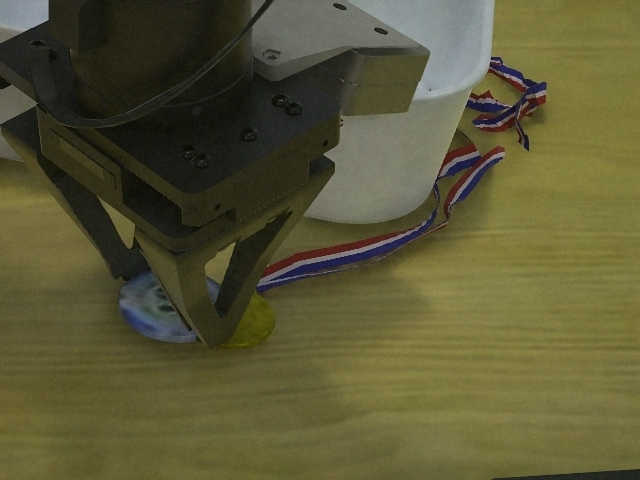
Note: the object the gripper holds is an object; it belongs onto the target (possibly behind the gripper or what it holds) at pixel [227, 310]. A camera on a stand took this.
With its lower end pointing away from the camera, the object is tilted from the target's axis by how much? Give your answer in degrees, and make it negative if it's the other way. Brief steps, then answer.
If it were straight, the object would be seen about 53° from end-on
It's seen about 53° from end-on
Its top leans 53 - 53 = 0°
Answer: 0
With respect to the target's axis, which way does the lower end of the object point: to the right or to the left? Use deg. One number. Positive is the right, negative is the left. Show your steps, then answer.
Lower end at (174, 308)
10 mm back along its center line: (177, 285)
If it were straight, that would be at (177, 285)
The difference has a component of 0.7 px to the left
At about 2.84 px/mm, that's 0.7 / 2.84 = 0.2 mm
Its top leans asin(0.2 / 10) = 1° that way, so its lower end points to the right
Answer: 1
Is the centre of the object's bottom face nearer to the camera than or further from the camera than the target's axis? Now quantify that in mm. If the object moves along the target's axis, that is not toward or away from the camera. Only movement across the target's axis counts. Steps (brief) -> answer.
Lower end at (174, 308), target at (227, 310)
Gap along the axis ≈ 1.4 mm
Pushed straight on, it lands at (174, 311)
Its miss has a component of 8.2 px nearer to the camera
Scale that way ≈ 1.69 px/mm
Offset = 8.2 / 1.69 = 4.9 mm
Answer: Nearer, 4.9 mm
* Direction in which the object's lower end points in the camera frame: [-0.13, 0.81, 0.57]
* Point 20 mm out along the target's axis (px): (234, 265)
